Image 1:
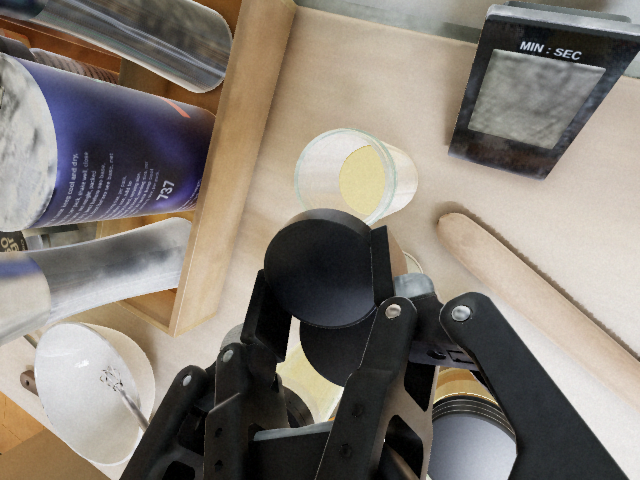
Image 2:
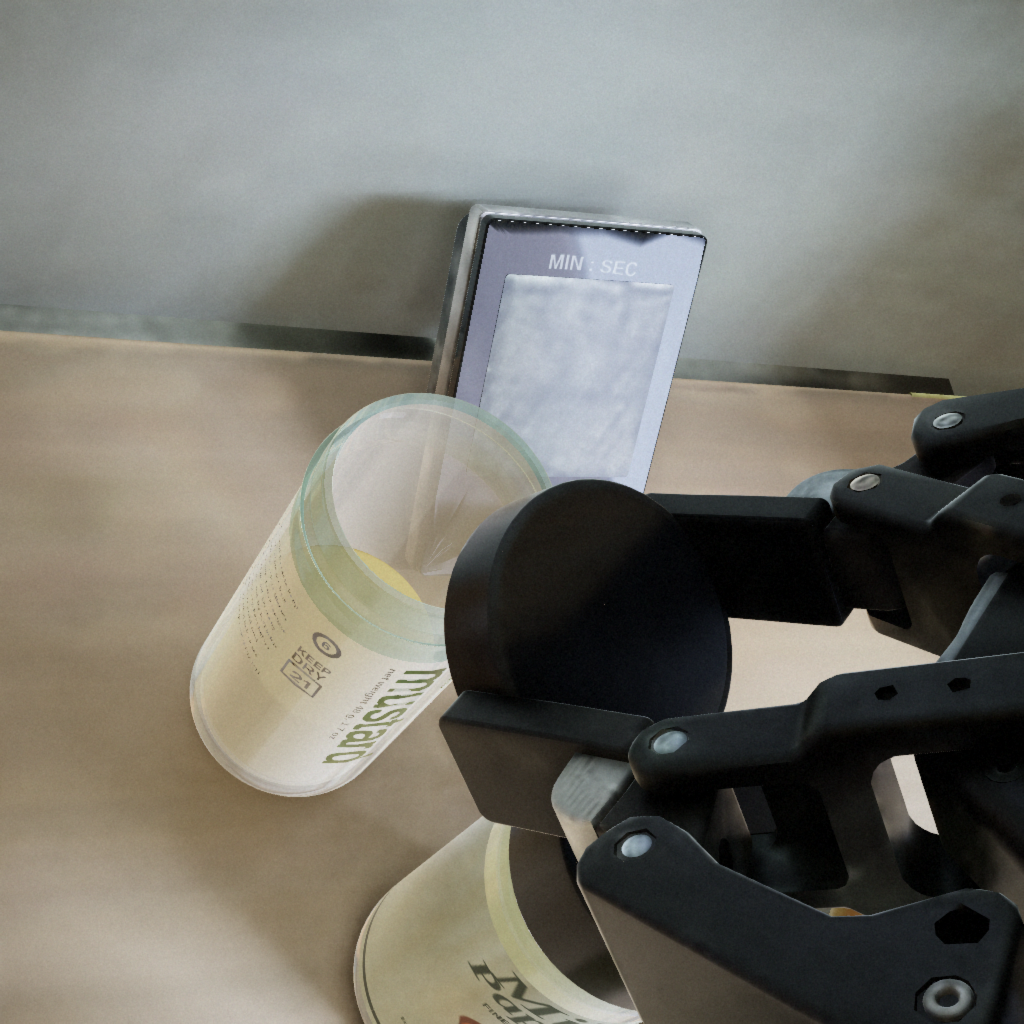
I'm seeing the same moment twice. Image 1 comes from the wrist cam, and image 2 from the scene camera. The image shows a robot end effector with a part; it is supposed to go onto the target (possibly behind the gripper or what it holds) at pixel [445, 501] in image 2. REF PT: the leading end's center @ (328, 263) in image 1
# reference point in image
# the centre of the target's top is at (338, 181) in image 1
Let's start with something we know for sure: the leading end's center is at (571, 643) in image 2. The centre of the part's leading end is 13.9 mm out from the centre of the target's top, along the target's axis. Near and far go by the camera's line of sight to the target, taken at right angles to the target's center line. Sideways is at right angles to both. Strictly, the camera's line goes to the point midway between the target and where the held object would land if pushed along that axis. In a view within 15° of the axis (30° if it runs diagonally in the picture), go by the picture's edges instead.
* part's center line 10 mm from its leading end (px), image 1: (322, 275)
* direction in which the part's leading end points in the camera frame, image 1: [0.25, -0.41, 0.88]
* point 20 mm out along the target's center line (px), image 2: (488, 447)
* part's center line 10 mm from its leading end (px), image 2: (609, 632)
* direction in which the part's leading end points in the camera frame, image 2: [-0.58, 0.25, 0.78]
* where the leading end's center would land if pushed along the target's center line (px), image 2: (537, 674)
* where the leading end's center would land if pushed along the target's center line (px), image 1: (338, 257)
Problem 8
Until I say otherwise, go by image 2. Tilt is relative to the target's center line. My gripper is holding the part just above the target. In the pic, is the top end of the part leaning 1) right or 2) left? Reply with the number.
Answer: 1
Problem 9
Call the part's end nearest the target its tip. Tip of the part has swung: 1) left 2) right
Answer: 1
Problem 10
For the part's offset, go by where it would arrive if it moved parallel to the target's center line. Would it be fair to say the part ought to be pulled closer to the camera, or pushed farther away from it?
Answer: pushed
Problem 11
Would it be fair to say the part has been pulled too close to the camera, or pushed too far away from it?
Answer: pulled
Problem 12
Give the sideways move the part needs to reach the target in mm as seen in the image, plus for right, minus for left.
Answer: -32.4 mm
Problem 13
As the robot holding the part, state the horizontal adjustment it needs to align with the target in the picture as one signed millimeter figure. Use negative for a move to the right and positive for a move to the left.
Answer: +32.4 mm
